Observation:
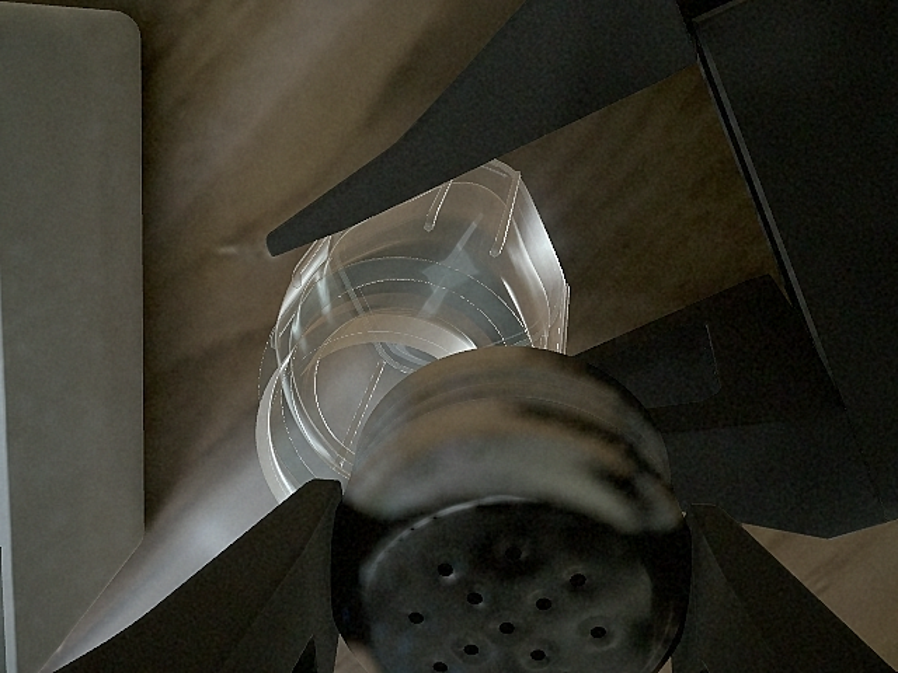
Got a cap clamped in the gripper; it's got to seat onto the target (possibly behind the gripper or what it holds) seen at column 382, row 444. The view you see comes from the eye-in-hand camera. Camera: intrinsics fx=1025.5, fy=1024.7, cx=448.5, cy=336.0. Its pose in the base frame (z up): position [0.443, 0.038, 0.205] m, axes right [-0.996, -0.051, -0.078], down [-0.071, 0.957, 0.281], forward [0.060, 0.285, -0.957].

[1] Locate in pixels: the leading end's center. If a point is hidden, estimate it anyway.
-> [509, 483]
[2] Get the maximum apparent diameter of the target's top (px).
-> 260
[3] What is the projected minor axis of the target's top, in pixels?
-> 235
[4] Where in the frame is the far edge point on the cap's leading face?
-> [479, 601]
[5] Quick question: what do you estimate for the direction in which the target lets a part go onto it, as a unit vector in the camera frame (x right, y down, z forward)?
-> [0.08, -0.28, 0.96]
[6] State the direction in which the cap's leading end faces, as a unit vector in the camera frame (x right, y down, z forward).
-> [0.07, -0.46, 0.89]
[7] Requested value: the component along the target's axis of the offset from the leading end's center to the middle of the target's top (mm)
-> 9.7
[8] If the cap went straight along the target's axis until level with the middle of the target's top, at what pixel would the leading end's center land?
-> [511, 448]
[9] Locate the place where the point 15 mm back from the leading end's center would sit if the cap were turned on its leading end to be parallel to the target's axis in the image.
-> [506, 552]
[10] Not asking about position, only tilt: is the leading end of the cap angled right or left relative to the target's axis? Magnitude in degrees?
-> 3° left
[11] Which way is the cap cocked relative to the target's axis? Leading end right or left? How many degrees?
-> 3° left
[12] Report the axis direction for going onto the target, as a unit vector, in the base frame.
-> [0.00, 0.00, -1.00]
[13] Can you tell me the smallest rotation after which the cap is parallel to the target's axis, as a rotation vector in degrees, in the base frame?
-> [11, 1, 0]
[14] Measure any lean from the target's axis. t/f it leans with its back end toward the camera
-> false
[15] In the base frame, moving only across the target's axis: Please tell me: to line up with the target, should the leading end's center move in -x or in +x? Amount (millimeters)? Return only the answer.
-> 14.9 mm +x
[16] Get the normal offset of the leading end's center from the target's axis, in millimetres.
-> 14.9
